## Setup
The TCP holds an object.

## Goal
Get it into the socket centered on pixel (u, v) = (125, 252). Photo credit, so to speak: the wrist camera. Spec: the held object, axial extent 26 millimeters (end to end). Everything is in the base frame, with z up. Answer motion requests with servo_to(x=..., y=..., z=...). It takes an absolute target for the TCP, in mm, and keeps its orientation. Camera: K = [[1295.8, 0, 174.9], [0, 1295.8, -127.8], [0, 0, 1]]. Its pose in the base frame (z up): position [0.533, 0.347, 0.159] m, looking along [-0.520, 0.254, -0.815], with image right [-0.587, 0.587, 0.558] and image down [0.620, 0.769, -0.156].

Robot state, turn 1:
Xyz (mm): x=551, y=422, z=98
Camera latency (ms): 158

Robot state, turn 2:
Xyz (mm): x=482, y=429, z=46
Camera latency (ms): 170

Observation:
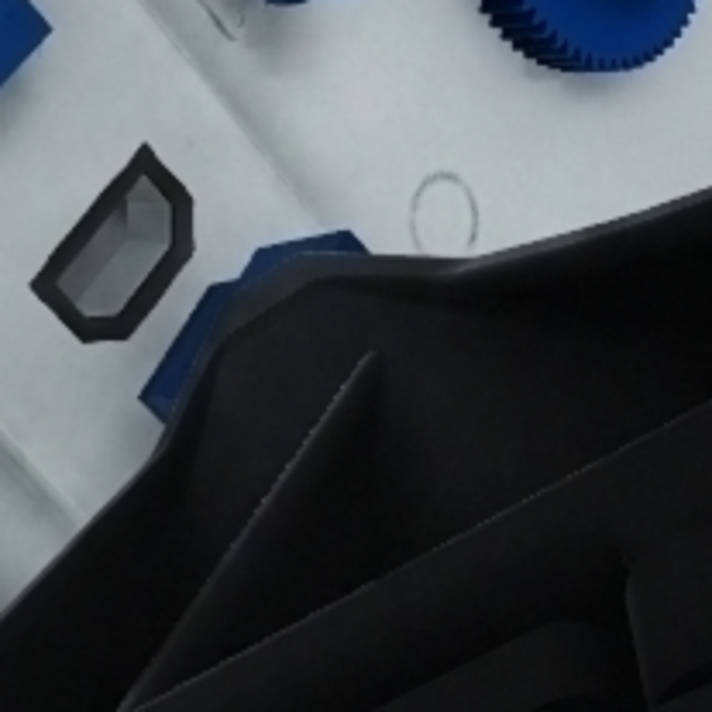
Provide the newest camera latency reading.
170 ms
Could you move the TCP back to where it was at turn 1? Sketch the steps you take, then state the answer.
Now at x=482, y=429, z=46
Move by x=69, y=-7, z=52
x: 482 + 69 = 551
y: 429 - 7 = 422
z: 46 + 52 = 98
So: servo_to(x=551, y=422, z=98)
